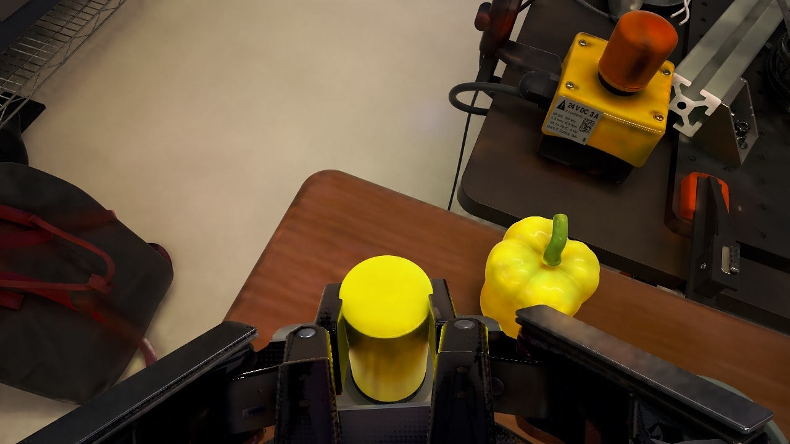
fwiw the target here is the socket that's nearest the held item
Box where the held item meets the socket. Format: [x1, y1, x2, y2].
[270, 234, 480, 444]
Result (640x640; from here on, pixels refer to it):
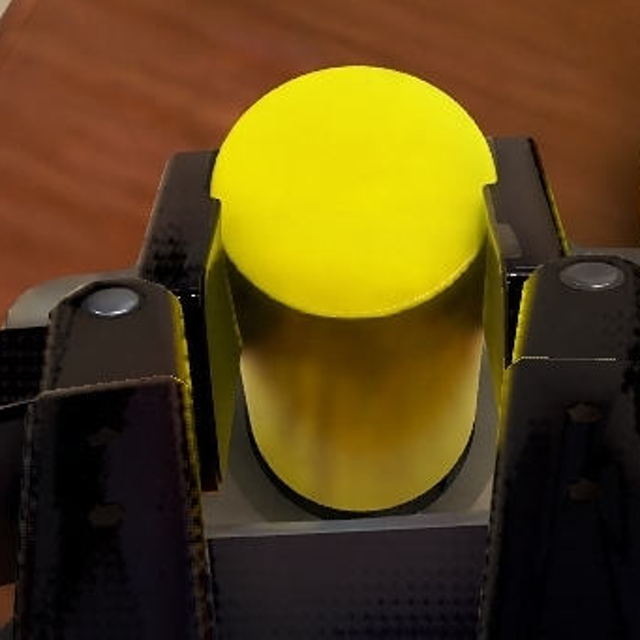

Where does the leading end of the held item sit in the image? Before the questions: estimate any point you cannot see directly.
[362, 399]

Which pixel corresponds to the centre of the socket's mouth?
[360, 408]

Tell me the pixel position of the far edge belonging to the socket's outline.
[396, 304]

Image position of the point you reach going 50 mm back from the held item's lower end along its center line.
[354, 221]

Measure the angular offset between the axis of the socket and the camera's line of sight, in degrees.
18°

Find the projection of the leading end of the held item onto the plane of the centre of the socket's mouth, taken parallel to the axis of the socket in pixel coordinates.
[359, 408]

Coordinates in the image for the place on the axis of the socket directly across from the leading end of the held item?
[363, 399]

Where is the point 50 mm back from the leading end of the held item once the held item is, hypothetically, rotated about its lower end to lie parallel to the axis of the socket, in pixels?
[413, 251]

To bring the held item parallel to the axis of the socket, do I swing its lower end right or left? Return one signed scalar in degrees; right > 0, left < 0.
-8

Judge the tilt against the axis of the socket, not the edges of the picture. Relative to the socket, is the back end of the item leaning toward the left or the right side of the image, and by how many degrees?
Toward the left side, 8 degrees

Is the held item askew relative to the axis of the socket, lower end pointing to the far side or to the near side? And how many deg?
near side, 1°

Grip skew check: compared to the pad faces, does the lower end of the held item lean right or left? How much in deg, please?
left, 1°

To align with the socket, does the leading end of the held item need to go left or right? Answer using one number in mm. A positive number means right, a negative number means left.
0.2

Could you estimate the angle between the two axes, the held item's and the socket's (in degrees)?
8°
